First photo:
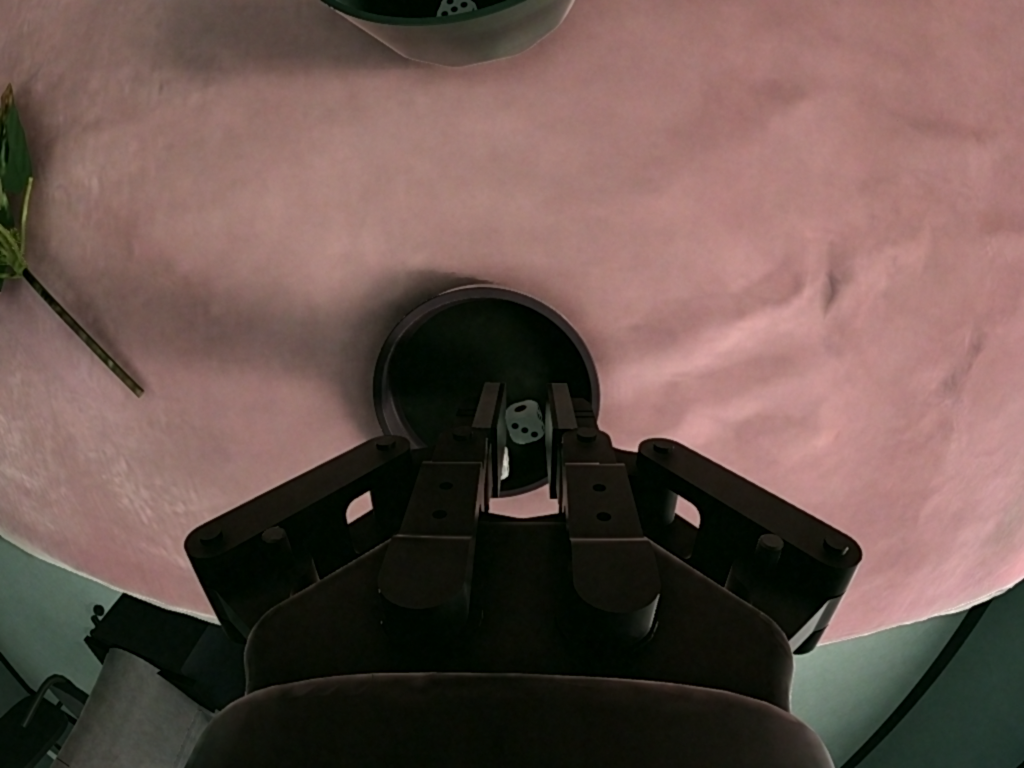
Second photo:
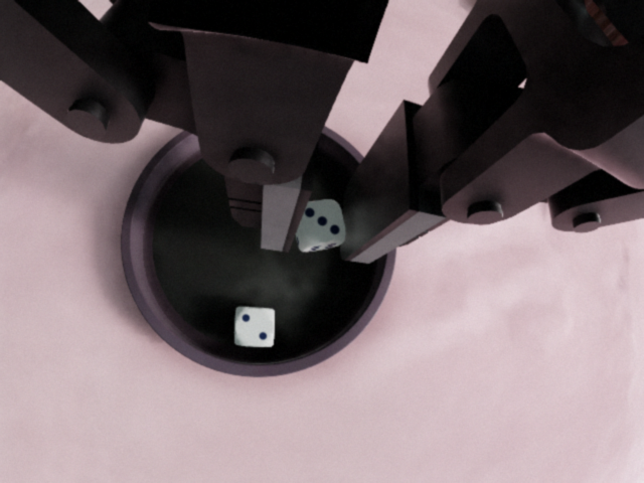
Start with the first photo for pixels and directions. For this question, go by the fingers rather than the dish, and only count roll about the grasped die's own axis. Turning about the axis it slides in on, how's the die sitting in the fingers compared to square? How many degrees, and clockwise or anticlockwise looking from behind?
18 degrees anticlockwise

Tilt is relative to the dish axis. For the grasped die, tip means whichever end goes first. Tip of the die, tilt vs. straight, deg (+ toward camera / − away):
5°

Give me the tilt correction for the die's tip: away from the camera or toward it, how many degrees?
Away from the camera, 5°

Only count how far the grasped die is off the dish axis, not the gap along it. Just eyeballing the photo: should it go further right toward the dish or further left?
It should go further left.

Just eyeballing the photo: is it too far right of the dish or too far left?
It's too far right.

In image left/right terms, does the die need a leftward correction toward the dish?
Yes
